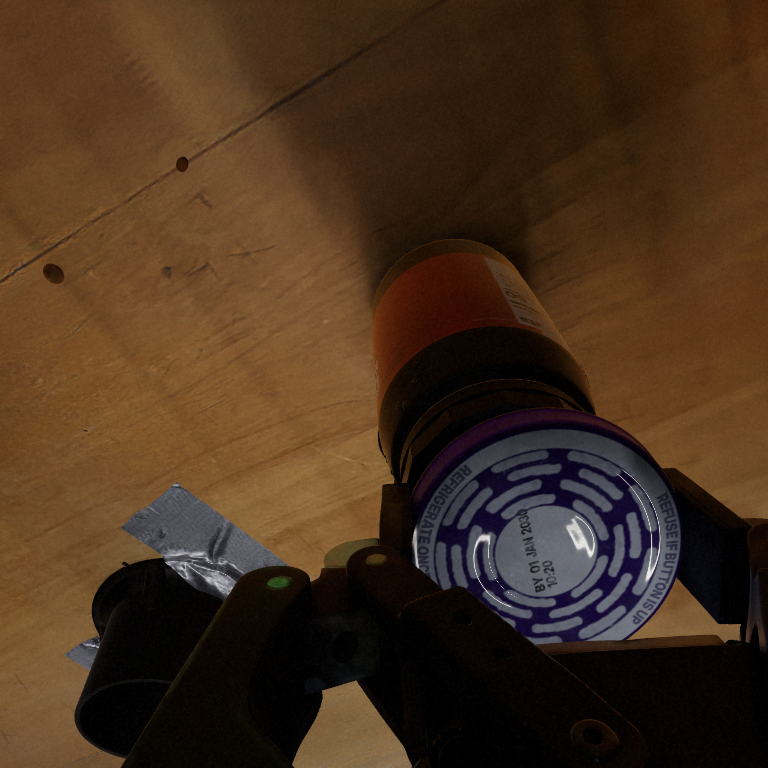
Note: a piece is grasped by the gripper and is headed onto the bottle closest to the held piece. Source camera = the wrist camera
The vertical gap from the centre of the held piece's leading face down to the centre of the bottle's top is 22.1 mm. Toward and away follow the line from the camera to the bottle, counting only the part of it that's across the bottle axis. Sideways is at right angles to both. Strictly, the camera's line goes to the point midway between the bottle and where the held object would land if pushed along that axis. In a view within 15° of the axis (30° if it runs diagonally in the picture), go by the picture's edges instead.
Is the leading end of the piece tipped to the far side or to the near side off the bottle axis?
Far side

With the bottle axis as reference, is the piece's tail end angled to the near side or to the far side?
Near side

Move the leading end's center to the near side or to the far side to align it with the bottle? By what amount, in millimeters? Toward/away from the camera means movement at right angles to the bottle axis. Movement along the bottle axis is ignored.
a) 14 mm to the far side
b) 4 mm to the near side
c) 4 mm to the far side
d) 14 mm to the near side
c

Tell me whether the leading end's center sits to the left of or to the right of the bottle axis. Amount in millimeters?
4 mm right

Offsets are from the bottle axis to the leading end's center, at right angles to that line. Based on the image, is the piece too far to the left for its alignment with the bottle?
No
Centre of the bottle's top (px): (507, 492)
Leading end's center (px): (537, 534)
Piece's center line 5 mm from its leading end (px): (542, 545)
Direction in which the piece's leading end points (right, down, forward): [-0.01, -0.27, 0.96]
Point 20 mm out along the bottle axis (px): (525, 544)
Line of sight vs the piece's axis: 33°
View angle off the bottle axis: 43°
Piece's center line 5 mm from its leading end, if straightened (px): (542, 549)
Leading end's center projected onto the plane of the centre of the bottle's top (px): (516, 477)
